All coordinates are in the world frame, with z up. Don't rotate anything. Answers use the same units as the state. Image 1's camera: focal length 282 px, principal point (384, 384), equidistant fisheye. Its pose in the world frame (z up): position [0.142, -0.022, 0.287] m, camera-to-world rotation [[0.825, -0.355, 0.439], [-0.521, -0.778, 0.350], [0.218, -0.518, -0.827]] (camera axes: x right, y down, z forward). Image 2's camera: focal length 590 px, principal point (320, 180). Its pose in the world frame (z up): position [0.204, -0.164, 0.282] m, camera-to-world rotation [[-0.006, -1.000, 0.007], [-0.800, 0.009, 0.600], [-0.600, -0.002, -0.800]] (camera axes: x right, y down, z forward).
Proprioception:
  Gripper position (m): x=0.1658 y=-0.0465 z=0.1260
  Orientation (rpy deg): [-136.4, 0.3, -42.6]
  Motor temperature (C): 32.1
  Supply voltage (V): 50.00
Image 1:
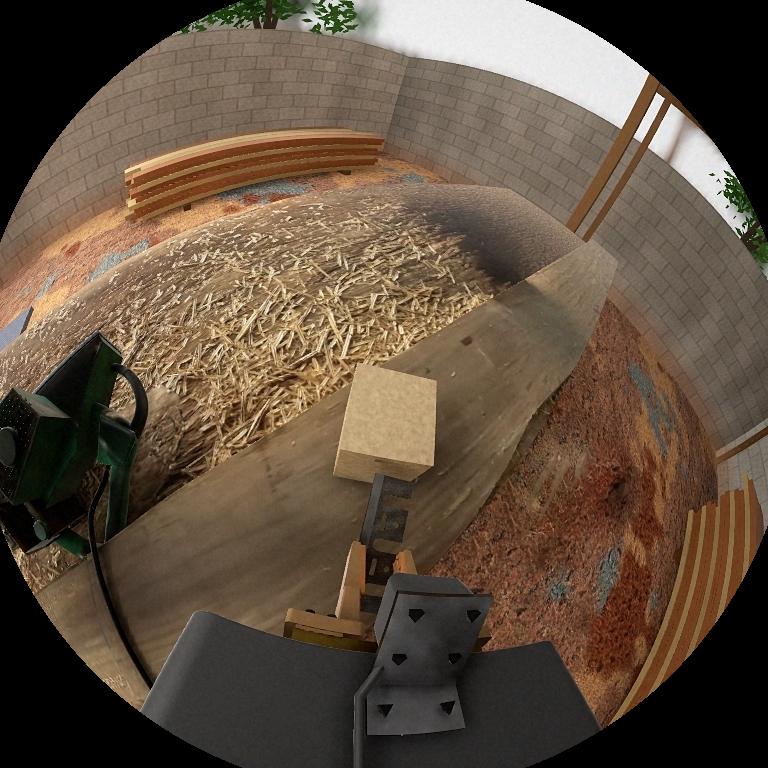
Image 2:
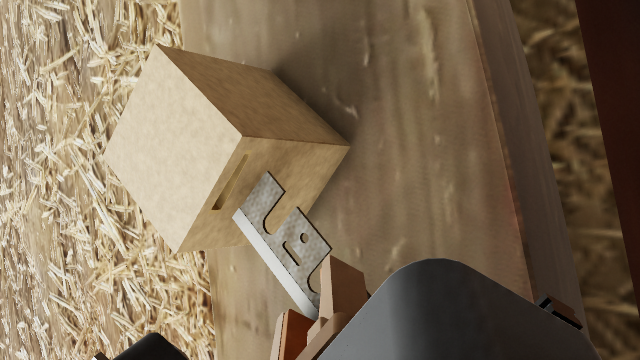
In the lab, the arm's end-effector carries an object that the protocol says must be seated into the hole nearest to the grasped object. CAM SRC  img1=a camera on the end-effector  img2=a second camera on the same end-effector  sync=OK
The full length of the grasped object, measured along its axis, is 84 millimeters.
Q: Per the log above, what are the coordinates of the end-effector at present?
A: x=0.1658 y=-0.0465 z=0.1260

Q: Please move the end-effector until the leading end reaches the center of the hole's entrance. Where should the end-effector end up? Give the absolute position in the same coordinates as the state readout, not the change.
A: x=0.1703 y=-0.0399 z=0.1294

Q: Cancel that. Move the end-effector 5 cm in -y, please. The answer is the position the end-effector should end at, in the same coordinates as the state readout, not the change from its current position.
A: x=0.1658 y=-0.0965 z=0.1260
